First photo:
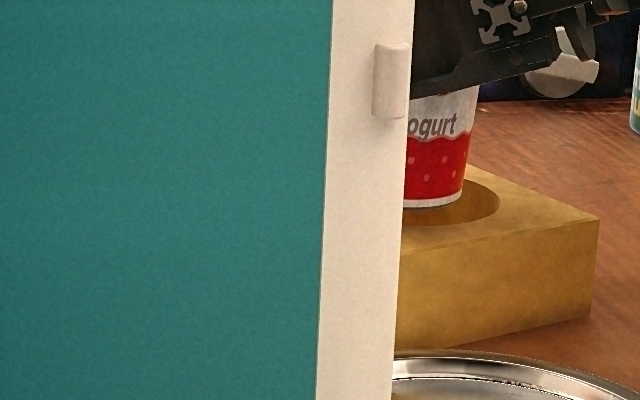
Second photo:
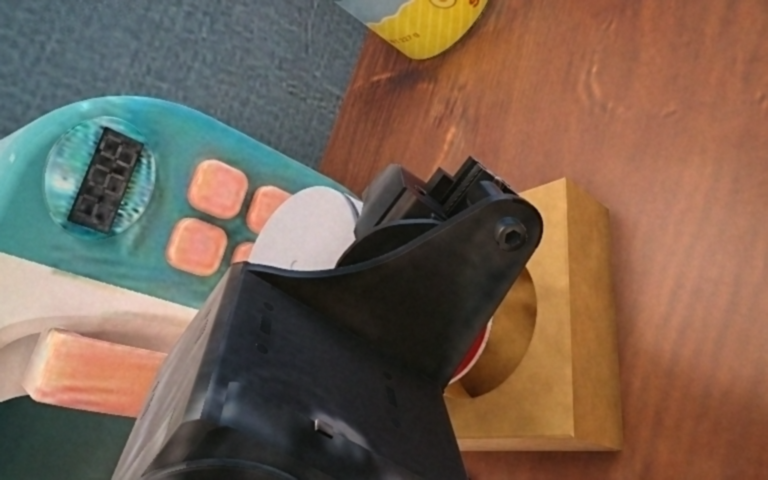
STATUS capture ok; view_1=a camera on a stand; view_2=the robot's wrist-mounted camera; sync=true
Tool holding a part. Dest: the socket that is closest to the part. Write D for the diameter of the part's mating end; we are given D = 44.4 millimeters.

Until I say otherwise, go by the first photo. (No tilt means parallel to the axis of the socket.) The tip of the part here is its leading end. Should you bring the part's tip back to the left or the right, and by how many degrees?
The right, 5°
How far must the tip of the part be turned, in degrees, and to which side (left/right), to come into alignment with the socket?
5 degrees, right
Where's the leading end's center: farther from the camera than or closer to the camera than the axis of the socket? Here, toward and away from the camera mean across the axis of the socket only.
Closer
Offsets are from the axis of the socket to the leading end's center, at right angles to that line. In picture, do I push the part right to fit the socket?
Yes
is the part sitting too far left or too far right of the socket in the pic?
too far left
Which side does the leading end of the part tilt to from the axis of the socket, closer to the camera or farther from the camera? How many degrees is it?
1° closer
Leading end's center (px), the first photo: (375, 184)
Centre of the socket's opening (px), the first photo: (405, 195)
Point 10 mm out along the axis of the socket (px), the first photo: (407, 159)
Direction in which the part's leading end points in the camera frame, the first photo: [-0.13, 0.95, 0.29]
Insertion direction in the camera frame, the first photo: [-0.04, 0.95, 0.30]
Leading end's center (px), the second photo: (436, 319)
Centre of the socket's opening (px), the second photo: (469, 318)
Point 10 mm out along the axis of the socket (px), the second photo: (448, 310)
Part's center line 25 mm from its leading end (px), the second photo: (384, 300)
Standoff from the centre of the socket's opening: 4.4 mm
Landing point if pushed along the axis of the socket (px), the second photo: (445, 323)
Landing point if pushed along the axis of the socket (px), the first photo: (374, 200)
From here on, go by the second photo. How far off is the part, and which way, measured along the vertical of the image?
4.1 mm toward the bottom
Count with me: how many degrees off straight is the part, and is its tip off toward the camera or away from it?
5 degrees, away from the camera.
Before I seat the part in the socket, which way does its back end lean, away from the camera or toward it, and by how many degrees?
Toward the camera, by 5 degrees.
